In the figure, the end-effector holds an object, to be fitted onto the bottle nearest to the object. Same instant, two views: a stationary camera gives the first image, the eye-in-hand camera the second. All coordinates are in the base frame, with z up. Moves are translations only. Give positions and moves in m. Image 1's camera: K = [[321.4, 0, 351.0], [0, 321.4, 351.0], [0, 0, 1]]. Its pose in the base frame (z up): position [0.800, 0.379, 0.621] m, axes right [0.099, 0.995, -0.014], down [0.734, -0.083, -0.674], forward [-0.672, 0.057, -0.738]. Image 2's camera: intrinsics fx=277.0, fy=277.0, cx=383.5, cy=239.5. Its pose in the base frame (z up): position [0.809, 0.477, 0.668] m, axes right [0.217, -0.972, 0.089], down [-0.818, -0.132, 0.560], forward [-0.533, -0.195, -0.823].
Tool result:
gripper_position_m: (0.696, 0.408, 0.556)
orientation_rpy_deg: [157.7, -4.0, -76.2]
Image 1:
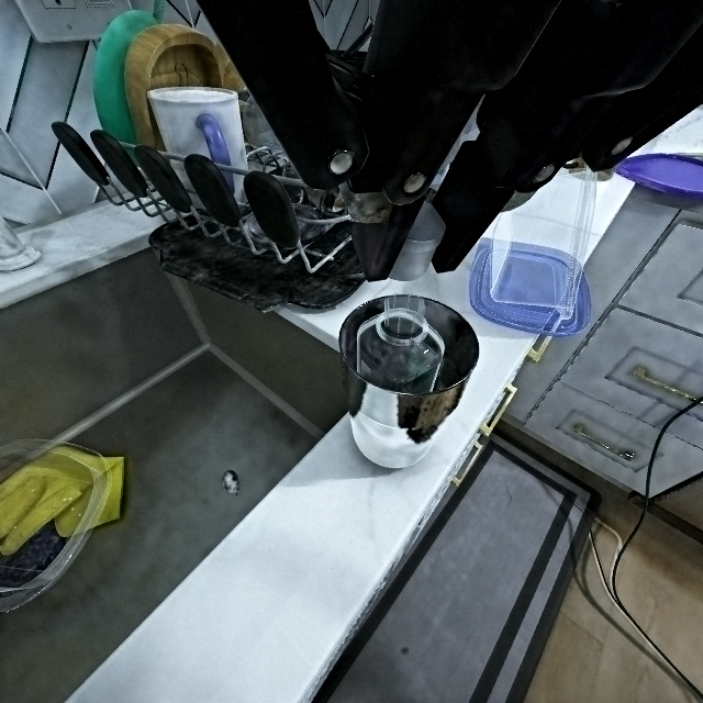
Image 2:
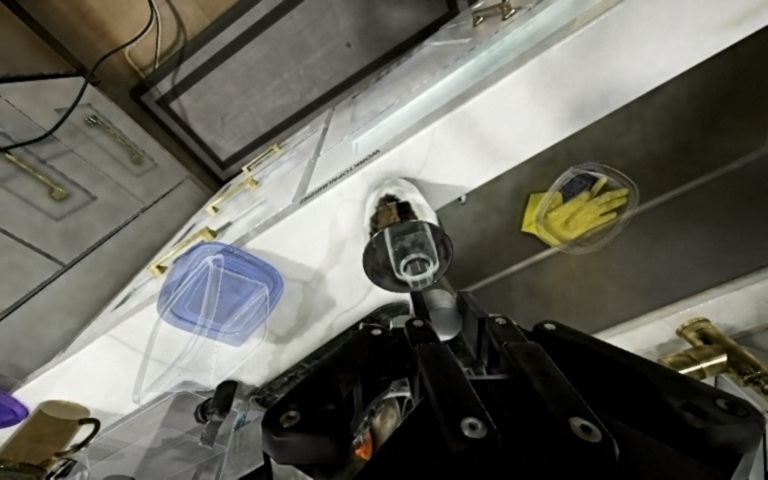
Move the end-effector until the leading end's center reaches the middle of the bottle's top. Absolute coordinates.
(0.695, 0.413, 0.533)
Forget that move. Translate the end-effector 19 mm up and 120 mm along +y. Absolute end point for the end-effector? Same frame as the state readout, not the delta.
(0.696, 0.528, 0.575)
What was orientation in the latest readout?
[157.7, -4.0, -76.2]
